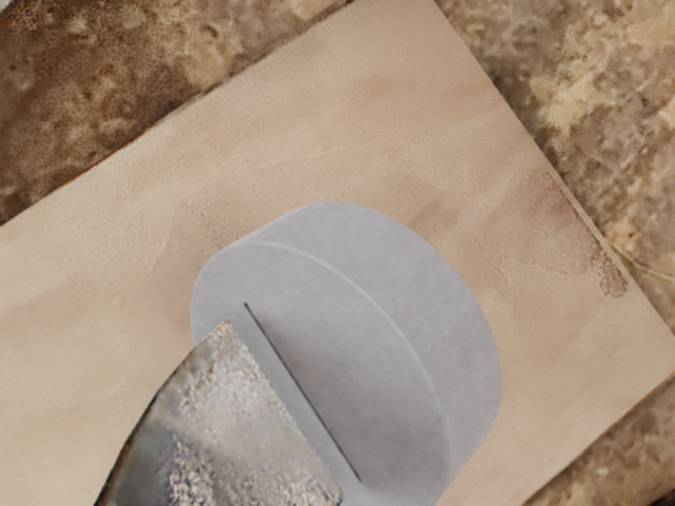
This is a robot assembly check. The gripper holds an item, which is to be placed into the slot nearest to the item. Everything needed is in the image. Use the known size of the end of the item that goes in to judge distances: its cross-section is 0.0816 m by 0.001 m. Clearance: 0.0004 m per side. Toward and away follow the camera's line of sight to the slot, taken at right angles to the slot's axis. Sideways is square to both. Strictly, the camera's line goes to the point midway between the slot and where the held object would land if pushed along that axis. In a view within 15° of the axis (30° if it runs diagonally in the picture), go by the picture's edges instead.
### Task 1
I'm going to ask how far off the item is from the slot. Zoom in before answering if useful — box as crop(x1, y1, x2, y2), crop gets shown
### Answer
crop(90, 206, 390, 506)
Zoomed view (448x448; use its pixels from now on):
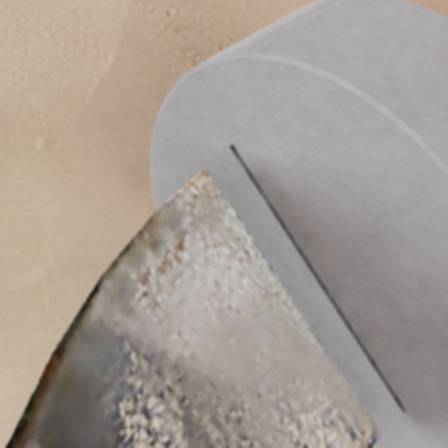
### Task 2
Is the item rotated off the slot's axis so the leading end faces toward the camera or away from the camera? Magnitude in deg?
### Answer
Away, 14.6 degrees
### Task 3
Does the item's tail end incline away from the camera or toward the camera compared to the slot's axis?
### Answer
Toward
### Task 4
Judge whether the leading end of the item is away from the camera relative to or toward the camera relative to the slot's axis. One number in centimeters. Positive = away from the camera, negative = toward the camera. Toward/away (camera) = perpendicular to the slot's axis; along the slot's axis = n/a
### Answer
+0.25
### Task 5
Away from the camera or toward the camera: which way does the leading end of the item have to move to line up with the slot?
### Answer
Toward
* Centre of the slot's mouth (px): (318, 279)
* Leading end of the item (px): (293, 302)
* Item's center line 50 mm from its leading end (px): (178, 421)
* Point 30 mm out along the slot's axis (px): (237, 347)
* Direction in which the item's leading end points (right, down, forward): [0.42, -0.30, 0.85]
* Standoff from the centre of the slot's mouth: 0.86 cm
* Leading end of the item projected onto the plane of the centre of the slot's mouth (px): (315, 284)
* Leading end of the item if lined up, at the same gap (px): (296, 297)
